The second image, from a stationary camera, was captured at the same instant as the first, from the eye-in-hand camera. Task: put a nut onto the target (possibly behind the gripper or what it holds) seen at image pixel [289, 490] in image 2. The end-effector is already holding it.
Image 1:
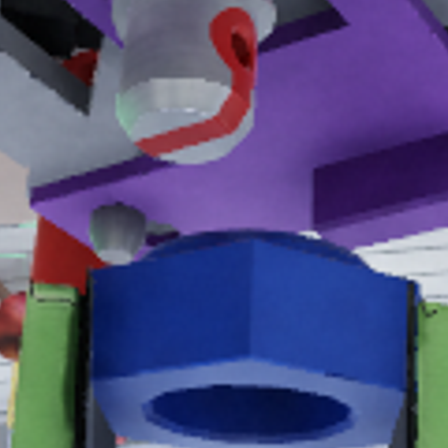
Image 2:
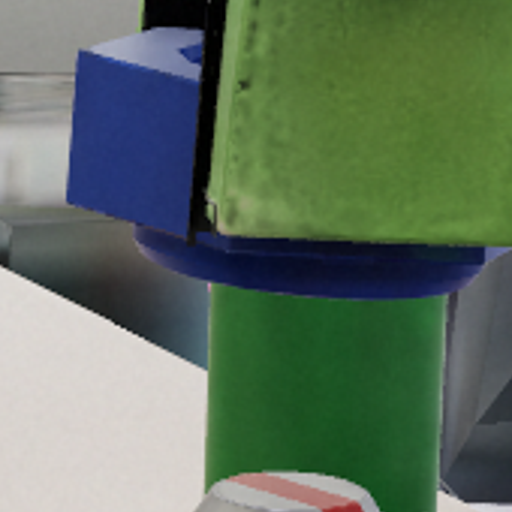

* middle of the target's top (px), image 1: (182, 137)
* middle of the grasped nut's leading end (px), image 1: (255, 276)
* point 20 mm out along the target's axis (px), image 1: (170, 297)
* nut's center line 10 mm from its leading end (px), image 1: (251, 363)
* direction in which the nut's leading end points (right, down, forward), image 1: [0.02, -0.87, 0.50]
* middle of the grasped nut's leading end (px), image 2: (307, 265)
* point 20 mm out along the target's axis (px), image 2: (299, 237)
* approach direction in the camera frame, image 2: [-0.06, 0.97, 0.23]
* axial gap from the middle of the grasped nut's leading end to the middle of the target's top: 1.6 cm
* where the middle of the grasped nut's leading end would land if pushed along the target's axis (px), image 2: (299, 461)
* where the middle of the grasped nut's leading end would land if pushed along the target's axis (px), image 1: (260, 152)
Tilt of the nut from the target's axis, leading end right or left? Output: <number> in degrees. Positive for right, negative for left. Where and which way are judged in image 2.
-3
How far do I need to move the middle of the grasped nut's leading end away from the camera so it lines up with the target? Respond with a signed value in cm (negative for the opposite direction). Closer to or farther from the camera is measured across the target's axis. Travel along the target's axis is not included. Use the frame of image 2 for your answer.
-0.9
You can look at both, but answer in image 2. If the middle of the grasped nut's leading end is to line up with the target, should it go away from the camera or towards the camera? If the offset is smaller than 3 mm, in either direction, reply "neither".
towards
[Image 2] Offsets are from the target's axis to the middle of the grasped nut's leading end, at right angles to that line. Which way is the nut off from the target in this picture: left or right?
right
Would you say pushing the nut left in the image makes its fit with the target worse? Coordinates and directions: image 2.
No
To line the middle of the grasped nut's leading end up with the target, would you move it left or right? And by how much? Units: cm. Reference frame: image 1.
0.9 cm left
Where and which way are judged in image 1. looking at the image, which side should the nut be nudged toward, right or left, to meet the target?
left
